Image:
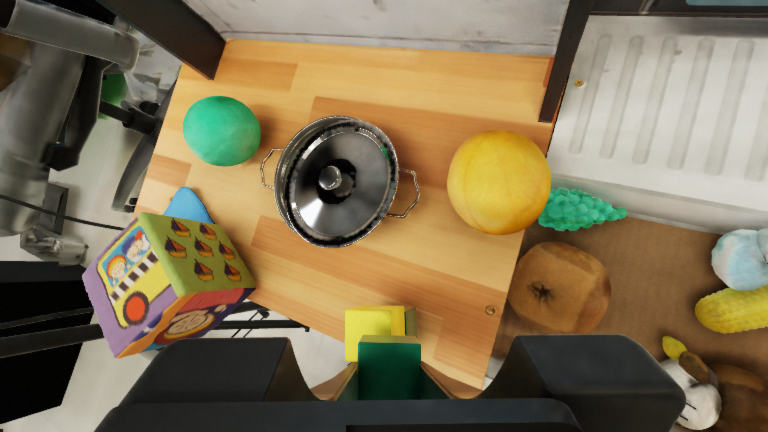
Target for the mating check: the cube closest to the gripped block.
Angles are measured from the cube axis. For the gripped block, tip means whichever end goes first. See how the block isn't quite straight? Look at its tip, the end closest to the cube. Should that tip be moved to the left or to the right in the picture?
Right
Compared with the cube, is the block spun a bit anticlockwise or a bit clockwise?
clockwise
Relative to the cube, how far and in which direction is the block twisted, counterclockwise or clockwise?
It's twisted 2° clockwise.
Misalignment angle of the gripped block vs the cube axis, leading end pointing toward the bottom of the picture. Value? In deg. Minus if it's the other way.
5
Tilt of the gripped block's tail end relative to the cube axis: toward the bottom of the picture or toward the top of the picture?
Up
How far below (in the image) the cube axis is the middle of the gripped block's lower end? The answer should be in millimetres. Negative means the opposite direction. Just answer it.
11.1
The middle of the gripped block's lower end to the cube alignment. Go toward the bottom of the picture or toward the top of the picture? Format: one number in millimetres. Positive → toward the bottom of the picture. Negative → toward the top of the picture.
-11.1
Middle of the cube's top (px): [367, 336]
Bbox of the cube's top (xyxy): [344, 309, 392, 365]
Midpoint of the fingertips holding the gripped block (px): [386, 369]
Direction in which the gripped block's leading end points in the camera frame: [0.00, 0.24, 0.97]
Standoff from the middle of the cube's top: 8.8 mm
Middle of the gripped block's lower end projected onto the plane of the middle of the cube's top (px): [393, 359]
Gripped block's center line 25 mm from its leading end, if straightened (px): [370, 378]
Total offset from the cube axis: 19.6 mm
